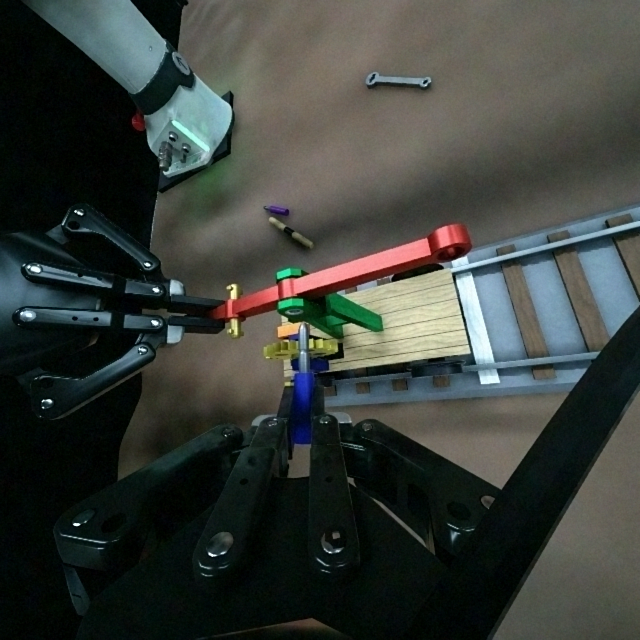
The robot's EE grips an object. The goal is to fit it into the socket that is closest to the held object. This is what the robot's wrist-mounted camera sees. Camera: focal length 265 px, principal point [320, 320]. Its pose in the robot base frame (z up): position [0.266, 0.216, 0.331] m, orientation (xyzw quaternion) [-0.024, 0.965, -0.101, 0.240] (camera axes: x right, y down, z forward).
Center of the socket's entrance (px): [294, 311]
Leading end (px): [303, 324]
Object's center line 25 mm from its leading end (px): [304, 362]
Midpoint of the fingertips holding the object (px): [305, 402]
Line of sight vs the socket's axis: 72°
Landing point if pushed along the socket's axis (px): [302, 312]
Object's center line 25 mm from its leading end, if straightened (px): [306, 362]
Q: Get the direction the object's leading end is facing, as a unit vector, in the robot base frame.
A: [0.15, -0.99, 0.00]
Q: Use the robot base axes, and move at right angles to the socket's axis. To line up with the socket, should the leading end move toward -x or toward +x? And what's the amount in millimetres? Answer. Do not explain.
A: +x, 3.2 mm
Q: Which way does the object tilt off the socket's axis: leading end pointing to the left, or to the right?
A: Right
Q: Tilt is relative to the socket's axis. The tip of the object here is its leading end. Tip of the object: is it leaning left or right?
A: Right.
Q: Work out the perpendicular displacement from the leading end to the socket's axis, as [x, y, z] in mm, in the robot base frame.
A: [3.2, 0.7, 5.0]
